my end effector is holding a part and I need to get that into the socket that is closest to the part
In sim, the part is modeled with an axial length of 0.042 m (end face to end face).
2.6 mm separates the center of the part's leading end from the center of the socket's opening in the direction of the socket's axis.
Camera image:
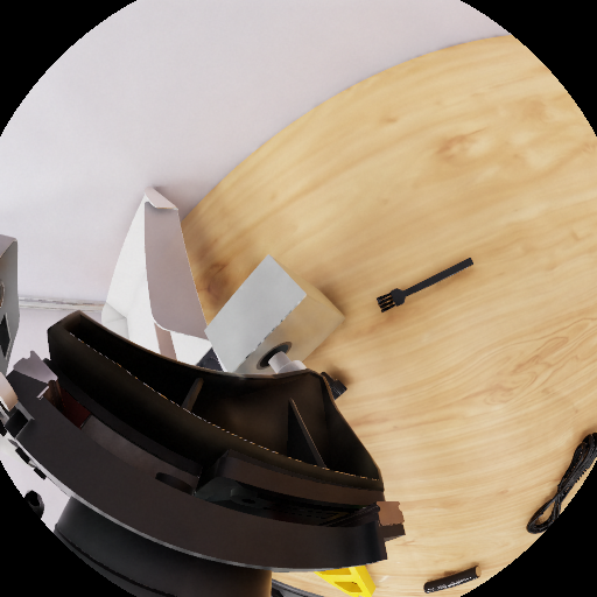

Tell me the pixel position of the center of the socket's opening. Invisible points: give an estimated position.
[274, 356]

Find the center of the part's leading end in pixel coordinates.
[276, 357]

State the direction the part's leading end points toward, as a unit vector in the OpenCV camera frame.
[-0.61, -0.62, 0.49]

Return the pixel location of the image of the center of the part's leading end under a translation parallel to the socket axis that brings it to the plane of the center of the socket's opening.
[274, 354]

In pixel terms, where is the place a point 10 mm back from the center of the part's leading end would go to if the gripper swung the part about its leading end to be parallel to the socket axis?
[285, 370]

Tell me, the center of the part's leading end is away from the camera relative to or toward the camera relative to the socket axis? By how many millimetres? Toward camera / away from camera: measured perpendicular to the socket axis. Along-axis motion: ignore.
Unclear from this view: probably between 9.0 mm toward and 1.0 mm away. A closer look or another angle would help.

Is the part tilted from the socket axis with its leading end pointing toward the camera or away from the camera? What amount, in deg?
away, 3 degrees
